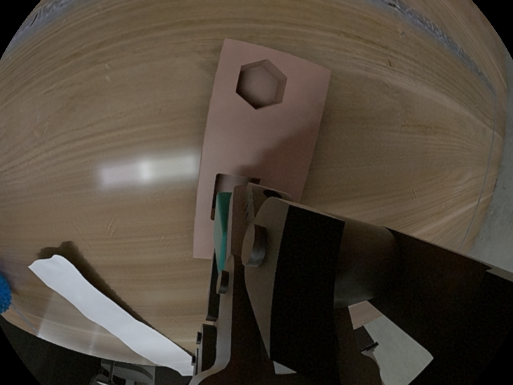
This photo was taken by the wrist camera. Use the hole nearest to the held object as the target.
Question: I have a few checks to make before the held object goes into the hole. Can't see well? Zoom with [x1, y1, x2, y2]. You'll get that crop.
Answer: [190, 150, 290, 250]
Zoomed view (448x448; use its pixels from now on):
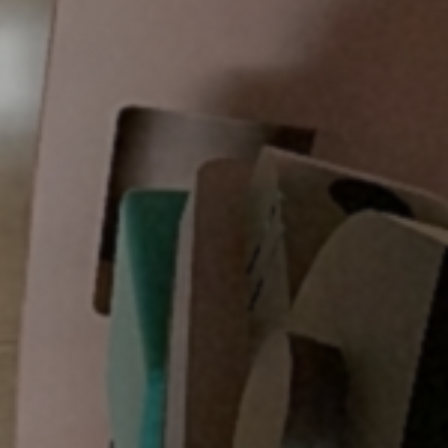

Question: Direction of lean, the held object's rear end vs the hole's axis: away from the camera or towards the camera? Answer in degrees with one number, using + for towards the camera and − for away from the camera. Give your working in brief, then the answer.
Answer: If it were straight, the held object would be seen about 30° from end-on
It's seen about 42° from end-on
Its rear end leans 42 - 30 = 12° away from the camera, so its leading end points towards the camera
Answer: -12

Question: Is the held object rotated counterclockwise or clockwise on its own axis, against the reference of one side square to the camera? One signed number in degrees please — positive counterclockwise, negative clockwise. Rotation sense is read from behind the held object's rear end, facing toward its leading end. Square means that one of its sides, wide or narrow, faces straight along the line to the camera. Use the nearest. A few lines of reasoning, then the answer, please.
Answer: Across its leading end, its midline runs from (110, 289) to (357, 291)
Square to the camera, that would run from (116, 325) to (360, 255)
So it's rolled about 21° clockwise
Answer: -21

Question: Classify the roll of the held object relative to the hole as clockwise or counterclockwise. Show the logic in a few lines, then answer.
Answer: Across its leading end, its midline runs from (110, 289) to (357, 291)
Matched to the hole, that would run from (111, 284) to (356, 295)
So it's rolled about 3° counterclockwise
Answer: Counterclockwise

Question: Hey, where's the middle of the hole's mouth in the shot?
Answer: (218, 226)

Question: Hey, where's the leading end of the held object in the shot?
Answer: (238, 291)

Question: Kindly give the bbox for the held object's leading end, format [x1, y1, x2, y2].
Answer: [103, 181, 387, 380]

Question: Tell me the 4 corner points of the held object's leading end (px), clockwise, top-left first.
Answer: (121, 181), (387, 191), (331, 376), (103, 380)

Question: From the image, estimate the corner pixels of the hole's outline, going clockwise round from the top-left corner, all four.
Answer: (119, 103), (353, 134), (306, 332), (91, 314)

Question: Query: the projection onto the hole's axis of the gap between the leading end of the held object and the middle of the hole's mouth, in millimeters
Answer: 16.1 mm

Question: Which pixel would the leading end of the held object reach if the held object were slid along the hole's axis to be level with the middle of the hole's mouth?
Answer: (219, 227)
